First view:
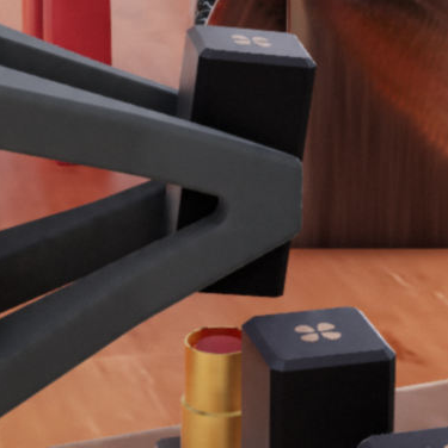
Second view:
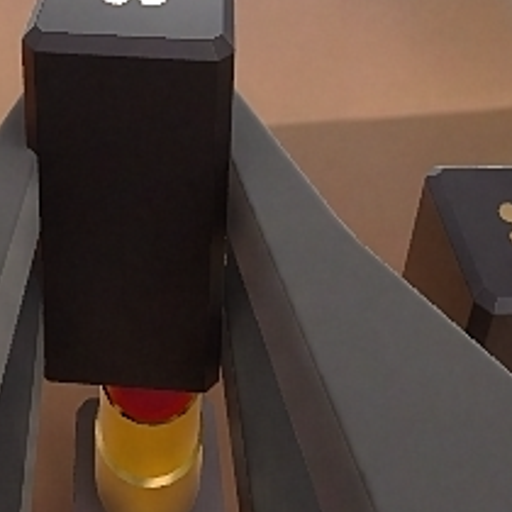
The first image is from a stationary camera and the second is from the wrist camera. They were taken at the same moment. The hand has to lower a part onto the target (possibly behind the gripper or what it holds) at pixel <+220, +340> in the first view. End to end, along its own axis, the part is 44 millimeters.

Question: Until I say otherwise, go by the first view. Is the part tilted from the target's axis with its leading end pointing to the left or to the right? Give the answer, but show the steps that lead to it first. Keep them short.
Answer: Leading end at [219, 274]
30 mm back along its center line: [241, 116]
If it were straight, that would be at [220, 116]
The difference has a component of 21.0 px to the right
At about 5.66 px/mm, that's 21.0 / 5.66 = 3.7 mm
Its top leans asin(3.7 / 30) = 7° that way, so its leading end points to the left
Answer: Left

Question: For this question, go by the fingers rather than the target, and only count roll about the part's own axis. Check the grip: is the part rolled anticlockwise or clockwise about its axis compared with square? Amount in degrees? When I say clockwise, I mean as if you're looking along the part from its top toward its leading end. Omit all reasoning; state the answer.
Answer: Clockwise, 7 deg

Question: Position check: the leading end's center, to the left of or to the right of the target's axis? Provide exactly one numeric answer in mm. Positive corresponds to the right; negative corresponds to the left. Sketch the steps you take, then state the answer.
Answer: Leading end at [219, 274], target at [220, 340]
Gap along the axis ≈ 12.0 mm
Pushed straight on, it lands at [219, 335]
Its miss has a component of 1.1 px to the left
Scale that way ≈ 5.49 px/mm
Offset = 1.1 / 5.49 = 0.2 mm
Answer: -0.2

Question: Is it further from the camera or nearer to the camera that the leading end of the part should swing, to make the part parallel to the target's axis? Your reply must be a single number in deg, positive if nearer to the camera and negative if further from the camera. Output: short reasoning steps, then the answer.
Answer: Leading end at [219, 274]
30 mm back along its center line: [241, 116]
If it were straight, that would be at [220, 116]
The difference has a component of 2.2 px further from the camera
At about 1.72 px/mm, that's 2.2 / 1.72 = 1.3 mm
Its top leans asin(1.3 / 30) = 2° that way, so its leading end points nearer to the camera
Answer: -2

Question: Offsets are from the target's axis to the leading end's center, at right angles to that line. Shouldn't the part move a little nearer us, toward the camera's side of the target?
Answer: Yes

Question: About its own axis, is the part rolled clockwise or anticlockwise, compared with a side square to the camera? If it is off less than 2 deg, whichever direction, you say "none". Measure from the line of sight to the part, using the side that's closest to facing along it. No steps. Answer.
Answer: Anticlockwise
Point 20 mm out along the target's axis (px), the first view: [220, 237]
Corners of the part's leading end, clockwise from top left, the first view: [156, 250], [266, 258], [285, 298], [169, 290]
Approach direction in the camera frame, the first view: [-0.02, 0.95, 0.32]
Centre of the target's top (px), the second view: [151, 370]
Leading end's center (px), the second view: [134, 306]
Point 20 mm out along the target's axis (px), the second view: [155, 265]
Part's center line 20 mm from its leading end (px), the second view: [135, 173]
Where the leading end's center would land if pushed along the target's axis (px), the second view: [133, 367]
